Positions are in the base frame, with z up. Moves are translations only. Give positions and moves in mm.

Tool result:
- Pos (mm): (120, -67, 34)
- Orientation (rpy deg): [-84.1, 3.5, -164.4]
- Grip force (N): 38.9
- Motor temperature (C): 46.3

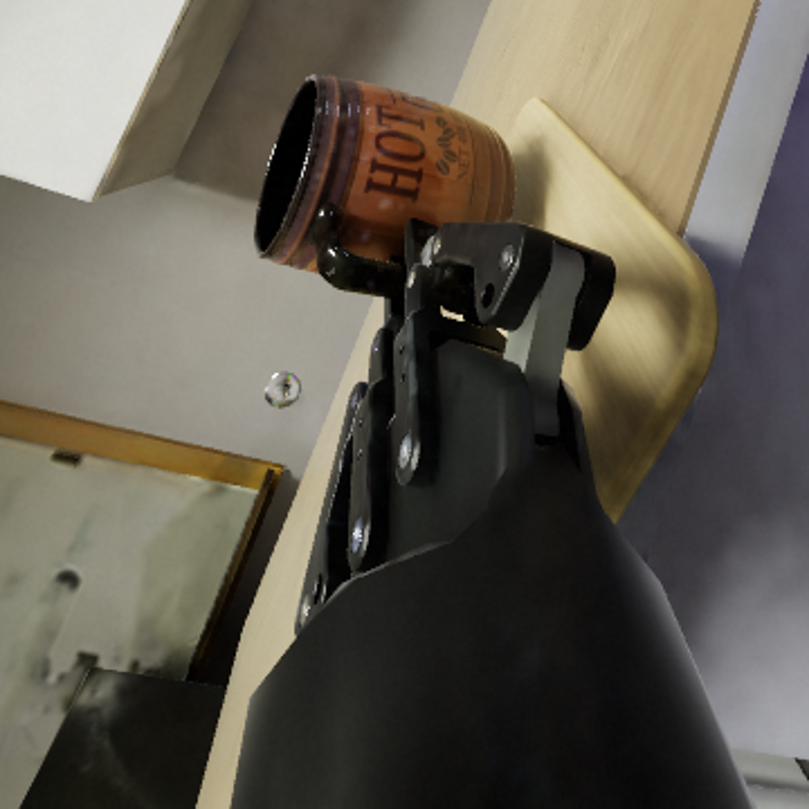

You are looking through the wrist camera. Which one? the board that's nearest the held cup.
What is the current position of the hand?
(120, -67, 34)
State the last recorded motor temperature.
46.3 C
